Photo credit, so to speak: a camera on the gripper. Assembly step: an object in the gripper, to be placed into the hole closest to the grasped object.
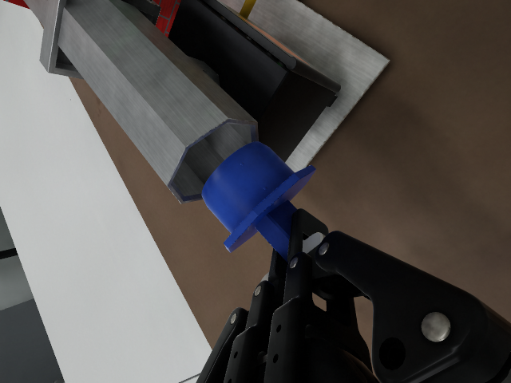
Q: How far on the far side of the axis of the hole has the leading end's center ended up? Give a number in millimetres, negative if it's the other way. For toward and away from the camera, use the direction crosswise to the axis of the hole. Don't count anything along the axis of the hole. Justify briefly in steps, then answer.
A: Leading end at [232, 171], hole at [218, 164]
Gap along the axis ≈ 4.8 mm
Pushed straight in, it lands at [227, 165]
Its miss has a component of 7.0 px farther from the camera
Scale that way ≈ 0.86 px/mm
Offset = 7.0 / 0.86 = 8.1 mm
Final answer: +8.1
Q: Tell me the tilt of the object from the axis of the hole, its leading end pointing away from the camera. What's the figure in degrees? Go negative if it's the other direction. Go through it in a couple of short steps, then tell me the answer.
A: If it were straight, the object would be seen about 64° from end-on
It's seen about 73° from end-on
Its rear end leans 73 - 64 = 9° farther from the camera, so its leading end points closer to the camera
Final answer: -9
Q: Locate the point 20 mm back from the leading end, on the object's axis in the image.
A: [256, 195]
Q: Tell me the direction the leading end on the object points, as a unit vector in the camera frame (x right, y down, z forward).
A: [-0.68, -0.71, 0.19]
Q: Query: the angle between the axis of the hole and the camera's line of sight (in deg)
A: 61
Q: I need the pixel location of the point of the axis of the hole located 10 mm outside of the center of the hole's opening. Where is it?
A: [229, 176]
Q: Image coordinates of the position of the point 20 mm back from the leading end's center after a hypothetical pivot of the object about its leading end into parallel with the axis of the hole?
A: [254, 195]
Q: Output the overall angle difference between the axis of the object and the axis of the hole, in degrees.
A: 9
